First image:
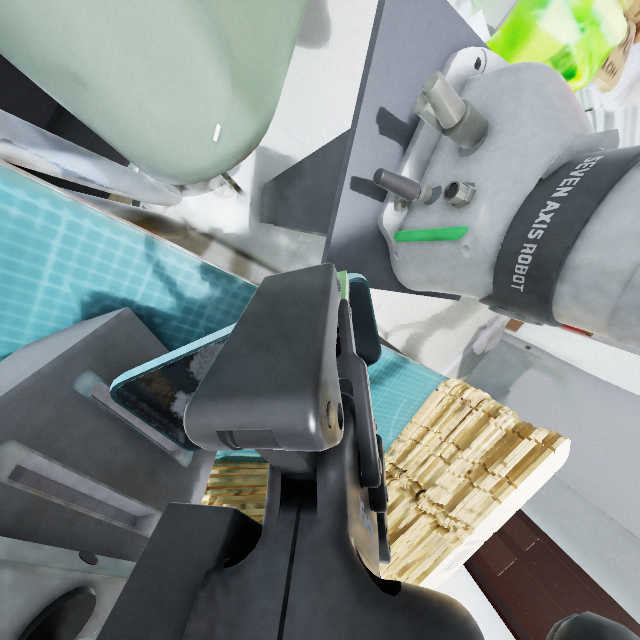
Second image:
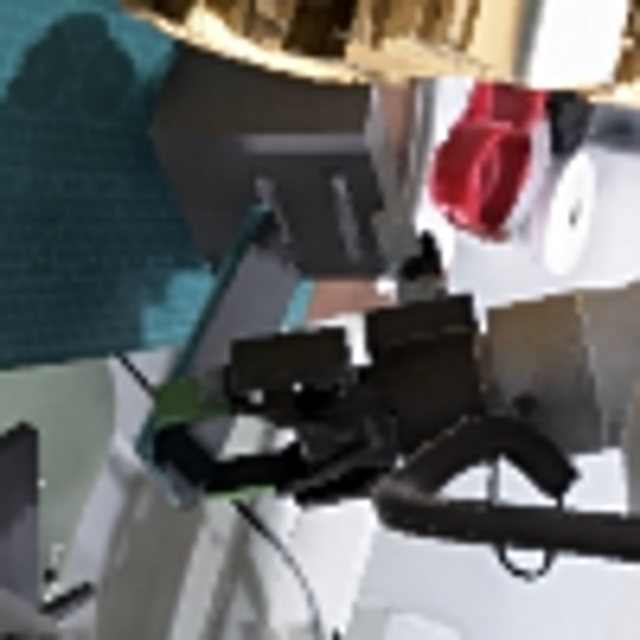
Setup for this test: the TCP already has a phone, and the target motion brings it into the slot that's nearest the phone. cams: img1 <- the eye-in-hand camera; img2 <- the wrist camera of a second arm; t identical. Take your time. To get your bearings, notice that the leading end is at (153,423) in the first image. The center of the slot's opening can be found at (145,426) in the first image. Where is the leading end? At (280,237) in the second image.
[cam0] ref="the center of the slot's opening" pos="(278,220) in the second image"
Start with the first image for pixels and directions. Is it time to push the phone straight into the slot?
No. Swing the phone's tail end 10.8° down in the image and 9.2° closer to the camera, pivoting on its leading end. Shift the phone 3.7 mm farther from the camera. Then push it straight in.
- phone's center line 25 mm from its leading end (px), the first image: (189,405)
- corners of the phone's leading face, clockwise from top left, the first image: (112,386), (188,441), (186,452), (105,397)
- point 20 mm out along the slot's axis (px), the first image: (171,419)
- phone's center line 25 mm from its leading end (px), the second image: (264,272)
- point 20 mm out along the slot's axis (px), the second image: (273,248)
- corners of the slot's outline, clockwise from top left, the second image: (253,177), (270,177), (301,260), (284,260)
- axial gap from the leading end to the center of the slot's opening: 10.3 mm
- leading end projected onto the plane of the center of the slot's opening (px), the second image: (283,223)
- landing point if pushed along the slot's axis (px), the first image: (139,426)
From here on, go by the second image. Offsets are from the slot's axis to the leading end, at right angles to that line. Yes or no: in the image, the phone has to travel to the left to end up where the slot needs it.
Yes
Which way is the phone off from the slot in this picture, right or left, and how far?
Right, 3.1 mm
